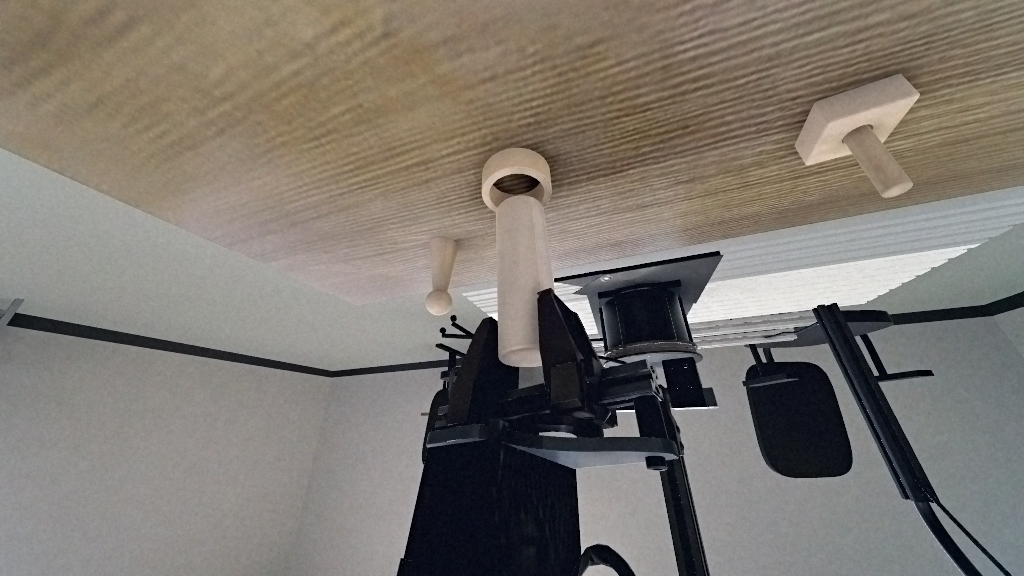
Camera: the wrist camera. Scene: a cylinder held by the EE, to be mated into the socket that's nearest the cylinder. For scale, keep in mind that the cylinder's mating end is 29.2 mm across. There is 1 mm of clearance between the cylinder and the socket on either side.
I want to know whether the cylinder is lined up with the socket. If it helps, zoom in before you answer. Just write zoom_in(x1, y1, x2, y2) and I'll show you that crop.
zoom_in(380, 170, 670, 460)
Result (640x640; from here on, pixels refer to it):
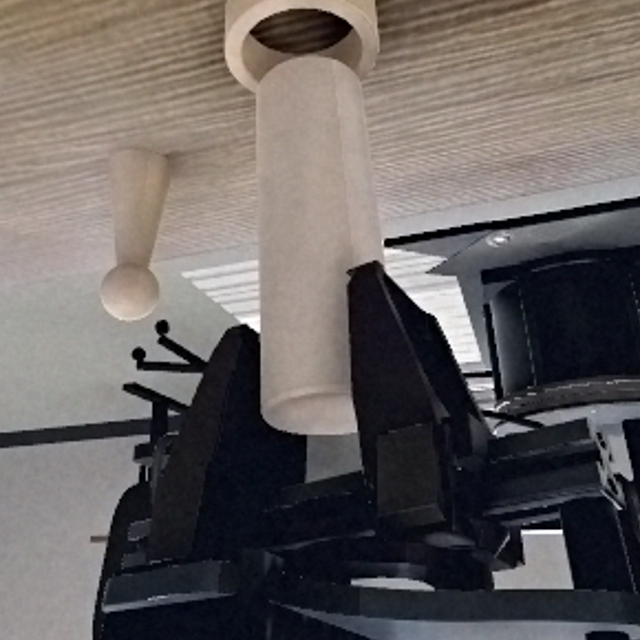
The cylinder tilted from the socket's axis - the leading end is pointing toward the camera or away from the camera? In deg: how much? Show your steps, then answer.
If it were straight, the cylinder would be seen about 51° from end-on
It's seen about 45° from end-on
Its rear end leans 51 - 45 = 6° toward the camera, so its leading end points away from the camera
Final answer: Away, 6°
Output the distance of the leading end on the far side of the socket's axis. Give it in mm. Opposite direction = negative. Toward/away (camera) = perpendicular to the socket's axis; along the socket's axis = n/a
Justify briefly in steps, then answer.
Leading end at (308, 96), socket at (301, 55)
Gap along the axis ≈ 5.3 mm
Pushed straight in, it lands at (308, 81)
Its miss has a component of 26.3 px away from the camera
Scale that way ≈ 2.53 px/mm
Offset = 26.3 / 2.53 = 10.4 mm
Final answer: 10.4
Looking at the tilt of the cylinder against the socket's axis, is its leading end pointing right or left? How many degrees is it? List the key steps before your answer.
Leading end at (308, 96)
50 mm back along its center line: (320, 251)
If it were straight, that would be at (315, 261)
The difference has a component of 5.2 px right
At about 4.18 px/mm, that's 5.2 / 4.18 = 1.2 mm
Its rear end leans asin(1.2 / 50) = 1° that way, so its leading end points left
Final answer: Left, 1°
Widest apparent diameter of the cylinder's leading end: 106 px
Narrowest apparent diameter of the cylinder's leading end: 77 px
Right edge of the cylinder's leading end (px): (361, 93)
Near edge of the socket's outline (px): (299, 8)
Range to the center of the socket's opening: 18.2 cm
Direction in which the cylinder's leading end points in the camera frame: [-0.04, -0.86, 0.51]
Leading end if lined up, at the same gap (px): (302, 71)
